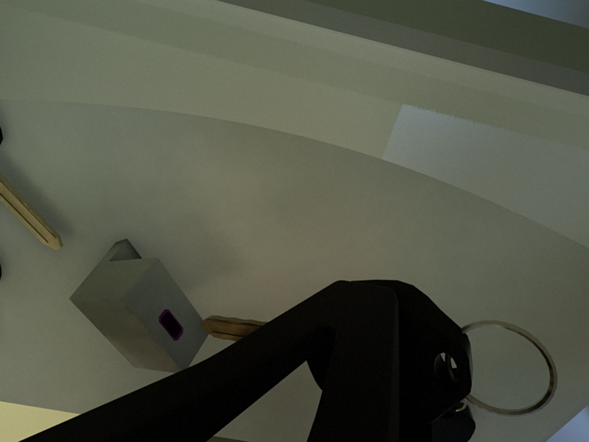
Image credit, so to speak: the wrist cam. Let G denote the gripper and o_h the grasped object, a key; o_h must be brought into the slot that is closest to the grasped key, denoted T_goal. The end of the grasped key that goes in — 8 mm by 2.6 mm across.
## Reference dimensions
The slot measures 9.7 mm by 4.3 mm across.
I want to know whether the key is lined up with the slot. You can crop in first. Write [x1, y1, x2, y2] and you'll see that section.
[150, 250, 290, 390]
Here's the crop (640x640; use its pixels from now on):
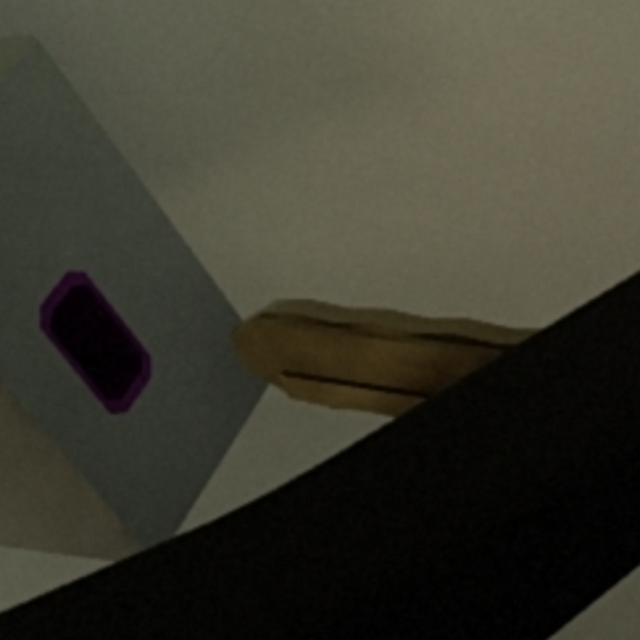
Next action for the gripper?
Swing the key's tail end 4° up in the image, pivoting on its leading end. Turn it 12° counterclockwise, as seen from its tail end. Then guide it straight in.
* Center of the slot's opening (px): (97, 343)
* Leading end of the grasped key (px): (243, 342)
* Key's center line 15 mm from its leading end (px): (408, 367)
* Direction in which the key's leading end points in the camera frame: [-0.85, 0.05, 0.52]
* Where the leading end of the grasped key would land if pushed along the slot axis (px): (99, 336)
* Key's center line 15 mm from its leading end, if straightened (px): (413, 350)
